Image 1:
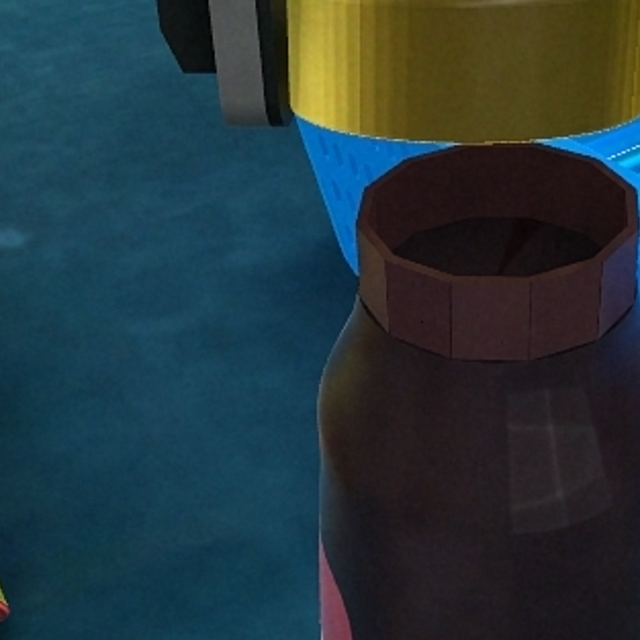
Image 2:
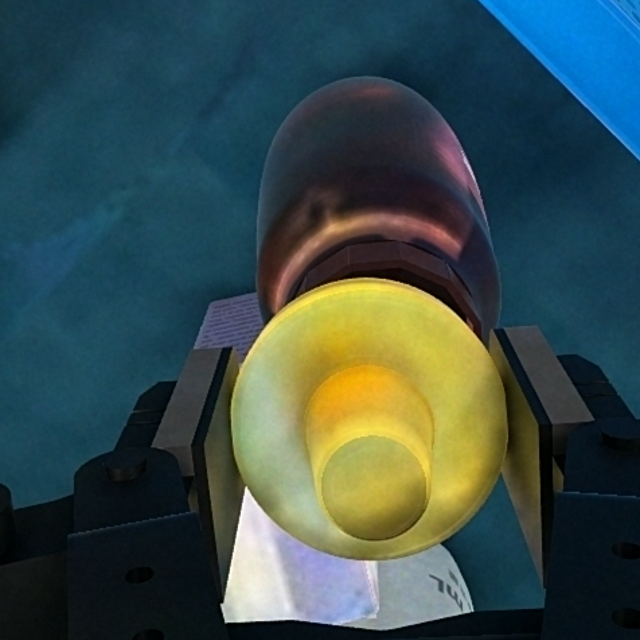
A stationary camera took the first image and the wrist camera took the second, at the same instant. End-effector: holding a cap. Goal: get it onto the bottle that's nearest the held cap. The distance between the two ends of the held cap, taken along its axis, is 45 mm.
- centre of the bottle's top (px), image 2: (383, 354)
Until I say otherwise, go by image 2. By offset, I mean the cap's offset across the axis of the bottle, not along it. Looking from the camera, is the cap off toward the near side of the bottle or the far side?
Far side
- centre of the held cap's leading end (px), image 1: (466, 102)
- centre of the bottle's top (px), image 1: (496, 207)
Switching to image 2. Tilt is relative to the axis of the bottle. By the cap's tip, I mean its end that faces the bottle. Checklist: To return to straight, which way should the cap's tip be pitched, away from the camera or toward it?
The tip should be pitched 14° toward the camera.
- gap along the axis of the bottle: 14.8 mm
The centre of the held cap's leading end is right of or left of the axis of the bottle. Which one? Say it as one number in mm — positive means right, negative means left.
-3.4
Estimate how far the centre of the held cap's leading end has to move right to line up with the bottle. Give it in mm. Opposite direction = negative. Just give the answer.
3.4
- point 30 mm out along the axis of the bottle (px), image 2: (391, 438)
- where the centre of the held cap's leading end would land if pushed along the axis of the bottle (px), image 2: (364, 366)
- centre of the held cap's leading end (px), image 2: (366, 404)
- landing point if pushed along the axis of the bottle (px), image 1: (467, 214)
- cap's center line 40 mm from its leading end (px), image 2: (372, 476)
